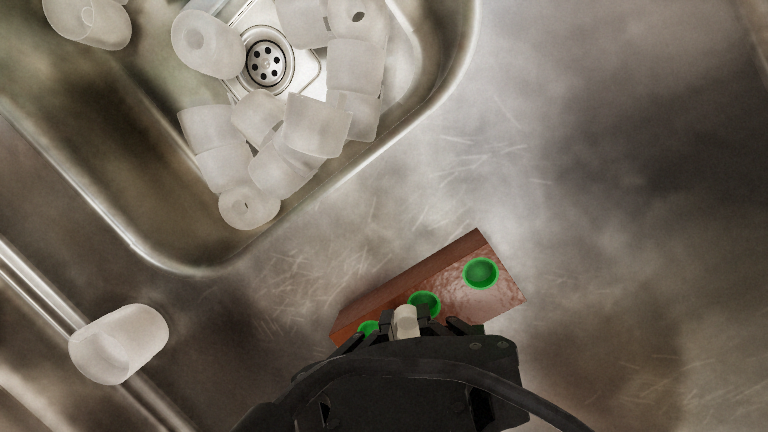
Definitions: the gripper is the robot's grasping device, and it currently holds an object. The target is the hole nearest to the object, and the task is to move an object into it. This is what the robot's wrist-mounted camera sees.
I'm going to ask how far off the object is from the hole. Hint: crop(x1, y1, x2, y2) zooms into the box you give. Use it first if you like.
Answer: crop(360, 270, 460, 370)
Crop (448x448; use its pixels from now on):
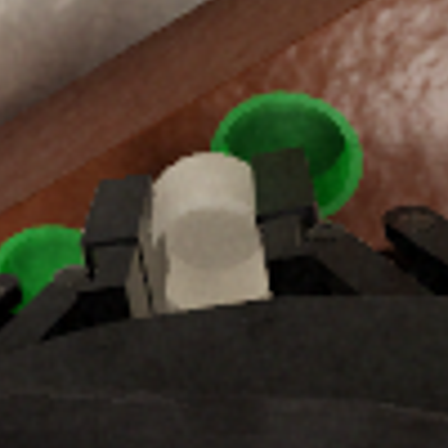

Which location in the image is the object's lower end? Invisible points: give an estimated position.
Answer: (212, 212)

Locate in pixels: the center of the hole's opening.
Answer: (285, 159)

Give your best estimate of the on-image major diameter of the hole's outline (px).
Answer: 130 px

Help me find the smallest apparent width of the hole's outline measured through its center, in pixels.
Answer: 114 px

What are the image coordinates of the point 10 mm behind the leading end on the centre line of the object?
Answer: (212, 248)

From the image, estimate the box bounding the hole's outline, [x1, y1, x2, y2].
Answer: [221, 102, 351, 216]

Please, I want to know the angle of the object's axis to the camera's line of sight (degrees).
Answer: 26.8°

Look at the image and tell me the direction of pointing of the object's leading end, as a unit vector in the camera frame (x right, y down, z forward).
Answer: [0.08, -0.12, 0.99]

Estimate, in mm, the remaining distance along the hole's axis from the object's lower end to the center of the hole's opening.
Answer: 10 mm

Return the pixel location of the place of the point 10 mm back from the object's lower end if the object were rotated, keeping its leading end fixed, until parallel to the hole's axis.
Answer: (210, 256)

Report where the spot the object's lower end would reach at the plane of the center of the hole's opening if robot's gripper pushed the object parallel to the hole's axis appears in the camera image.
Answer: (214, 171)

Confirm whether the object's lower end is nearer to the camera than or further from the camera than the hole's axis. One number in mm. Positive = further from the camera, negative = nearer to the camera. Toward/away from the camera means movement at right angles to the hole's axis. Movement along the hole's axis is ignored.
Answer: 2

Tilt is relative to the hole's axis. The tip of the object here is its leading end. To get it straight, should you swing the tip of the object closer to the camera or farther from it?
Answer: closer

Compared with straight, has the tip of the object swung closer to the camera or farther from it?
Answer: farther
